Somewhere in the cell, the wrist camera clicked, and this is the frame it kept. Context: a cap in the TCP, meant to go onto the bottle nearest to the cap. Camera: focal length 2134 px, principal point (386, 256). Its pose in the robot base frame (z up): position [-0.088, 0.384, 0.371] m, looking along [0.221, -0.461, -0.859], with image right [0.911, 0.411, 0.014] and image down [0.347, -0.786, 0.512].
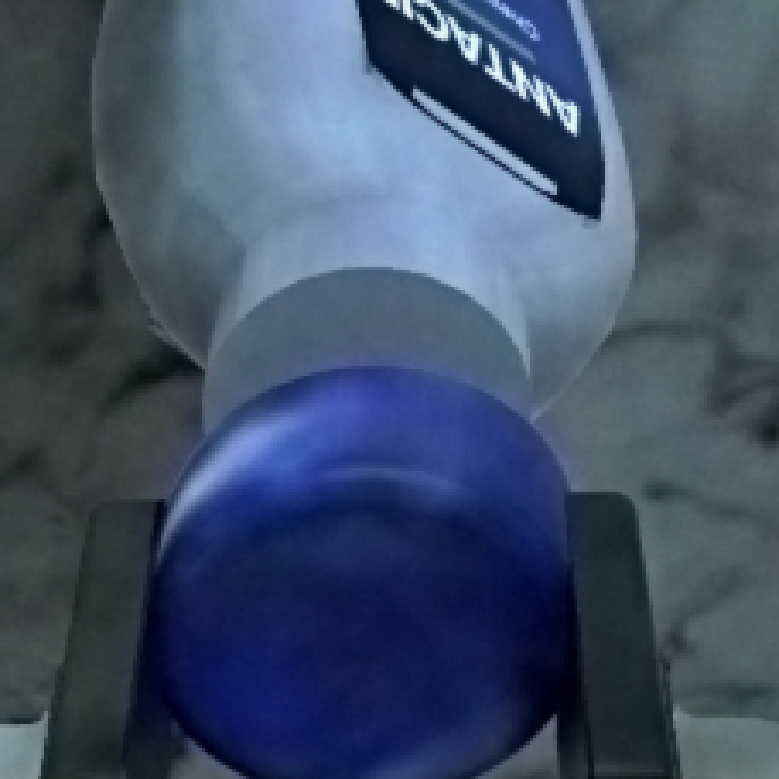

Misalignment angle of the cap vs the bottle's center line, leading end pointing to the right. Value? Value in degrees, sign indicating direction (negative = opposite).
0

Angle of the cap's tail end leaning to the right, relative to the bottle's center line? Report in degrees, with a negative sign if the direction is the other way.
0

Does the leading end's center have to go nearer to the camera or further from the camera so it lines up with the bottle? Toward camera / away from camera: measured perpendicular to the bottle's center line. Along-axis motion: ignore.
further

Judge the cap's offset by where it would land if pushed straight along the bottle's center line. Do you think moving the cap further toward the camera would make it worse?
Yes

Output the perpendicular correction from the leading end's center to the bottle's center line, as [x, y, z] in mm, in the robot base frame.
[4.0, -8.4, 0.0]

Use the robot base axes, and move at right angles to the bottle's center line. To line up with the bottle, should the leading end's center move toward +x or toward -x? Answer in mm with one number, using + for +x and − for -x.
+4.0

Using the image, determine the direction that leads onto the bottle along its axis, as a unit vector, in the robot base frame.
[0.00, 0.00, -1.00]

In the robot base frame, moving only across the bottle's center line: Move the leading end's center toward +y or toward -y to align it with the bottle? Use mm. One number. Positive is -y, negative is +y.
+8.4

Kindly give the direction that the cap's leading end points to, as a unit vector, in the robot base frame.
[0.00, 0.01, -1.00]

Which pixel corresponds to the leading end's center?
(369, 535)

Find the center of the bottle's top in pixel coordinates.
(368, 412)

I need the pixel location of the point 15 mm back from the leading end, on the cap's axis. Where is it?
(369, 644)

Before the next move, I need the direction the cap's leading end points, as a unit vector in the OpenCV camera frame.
[-0.01, -0.52, 0.85]
